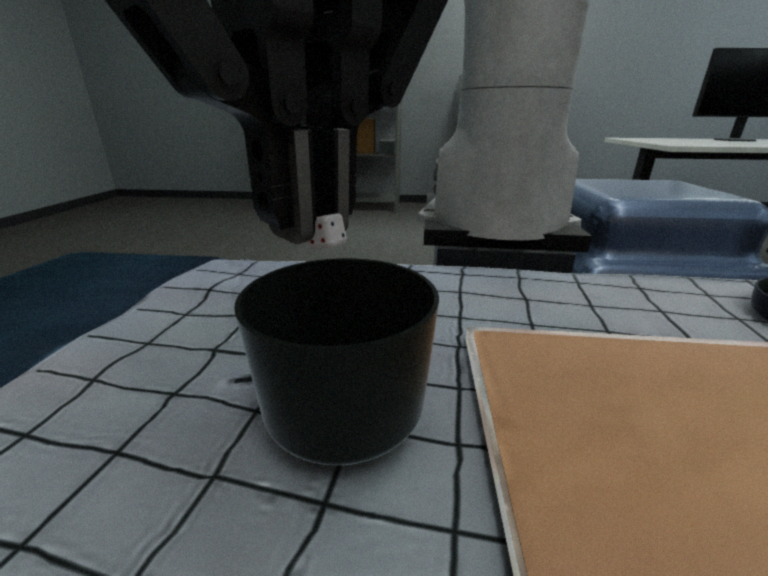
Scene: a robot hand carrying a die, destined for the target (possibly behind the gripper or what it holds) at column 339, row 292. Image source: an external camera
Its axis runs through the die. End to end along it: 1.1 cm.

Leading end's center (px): (328, 246)
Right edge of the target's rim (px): (431, 287)
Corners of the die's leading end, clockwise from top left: (307, 251), (326, 245), (349, 242), (332, 248)
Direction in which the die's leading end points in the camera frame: [0.18, 0.96, 0.24]
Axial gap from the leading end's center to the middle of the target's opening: 17.6 mm
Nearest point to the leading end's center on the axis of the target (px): (337, 249)
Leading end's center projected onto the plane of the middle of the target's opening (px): (331, 289)

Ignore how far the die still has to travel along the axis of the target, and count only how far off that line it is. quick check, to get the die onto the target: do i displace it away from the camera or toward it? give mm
toward the camera, 3.2 mm

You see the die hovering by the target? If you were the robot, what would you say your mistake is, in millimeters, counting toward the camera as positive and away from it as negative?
-3.2 mm

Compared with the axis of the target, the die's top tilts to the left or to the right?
Left

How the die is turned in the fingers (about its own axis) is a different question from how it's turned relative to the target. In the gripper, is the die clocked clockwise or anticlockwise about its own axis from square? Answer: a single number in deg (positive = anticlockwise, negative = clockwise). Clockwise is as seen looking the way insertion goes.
+17

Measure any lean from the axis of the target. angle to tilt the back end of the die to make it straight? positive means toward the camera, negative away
+12°

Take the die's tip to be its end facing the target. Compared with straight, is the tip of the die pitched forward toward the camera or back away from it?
The tip is pitched forward toward the camera.
